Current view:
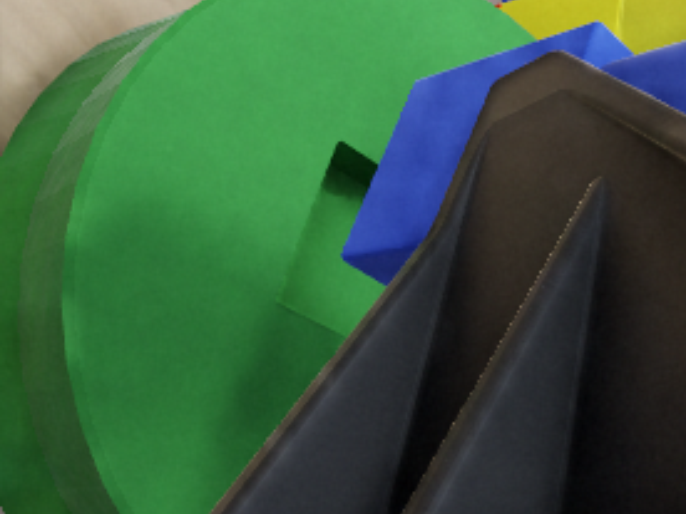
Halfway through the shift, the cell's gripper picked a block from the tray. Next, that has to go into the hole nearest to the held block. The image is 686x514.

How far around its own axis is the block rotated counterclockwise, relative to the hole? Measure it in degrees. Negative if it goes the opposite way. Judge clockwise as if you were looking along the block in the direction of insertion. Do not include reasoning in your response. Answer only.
-1
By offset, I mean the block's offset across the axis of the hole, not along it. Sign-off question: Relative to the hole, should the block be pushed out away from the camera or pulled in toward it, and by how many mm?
Out away from the camera, 16.0 mm
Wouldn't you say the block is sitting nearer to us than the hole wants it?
Yes
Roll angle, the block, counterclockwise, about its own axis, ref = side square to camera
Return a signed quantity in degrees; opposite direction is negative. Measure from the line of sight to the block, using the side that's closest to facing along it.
-33
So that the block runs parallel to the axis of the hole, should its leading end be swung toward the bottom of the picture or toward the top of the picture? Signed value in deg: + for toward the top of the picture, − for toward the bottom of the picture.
-4
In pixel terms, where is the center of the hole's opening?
(443, 293)
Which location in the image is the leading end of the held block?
(524, 263)
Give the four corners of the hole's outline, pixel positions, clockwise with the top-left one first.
(338, 138), (570, 287), (536, 431), (274, 301)
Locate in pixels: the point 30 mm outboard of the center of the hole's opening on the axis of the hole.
(547, 269)
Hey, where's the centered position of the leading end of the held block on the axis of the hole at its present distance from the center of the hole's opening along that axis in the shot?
(589, 259)
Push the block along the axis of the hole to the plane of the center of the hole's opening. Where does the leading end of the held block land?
(377, 299)
